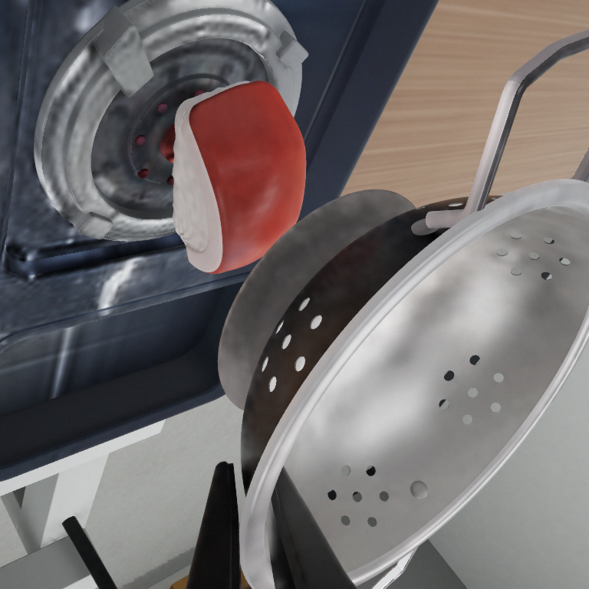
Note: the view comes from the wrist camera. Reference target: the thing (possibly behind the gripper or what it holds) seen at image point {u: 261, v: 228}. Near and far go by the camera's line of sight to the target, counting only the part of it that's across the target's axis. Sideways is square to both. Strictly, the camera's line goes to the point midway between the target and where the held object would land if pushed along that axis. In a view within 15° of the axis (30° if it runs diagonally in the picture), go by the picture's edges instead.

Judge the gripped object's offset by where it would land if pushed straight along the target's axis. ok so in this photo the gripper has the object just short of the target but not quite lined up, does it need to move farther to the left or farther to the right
farther to the right
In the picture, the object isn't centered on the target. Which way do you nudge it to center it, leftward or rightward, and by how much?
Rightward, 0.6 mm
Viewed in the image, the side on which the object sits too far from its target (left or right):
Left
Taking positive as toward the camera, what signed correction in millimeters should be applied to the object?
-9.1 mm
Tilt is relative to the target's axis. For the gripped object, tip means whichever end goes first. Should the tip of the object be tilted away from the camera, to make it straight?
No
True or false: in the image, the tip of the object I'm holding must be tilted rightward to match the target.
True
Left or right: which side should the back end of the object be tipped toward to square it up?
Left
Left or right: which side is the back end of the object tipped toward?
Right
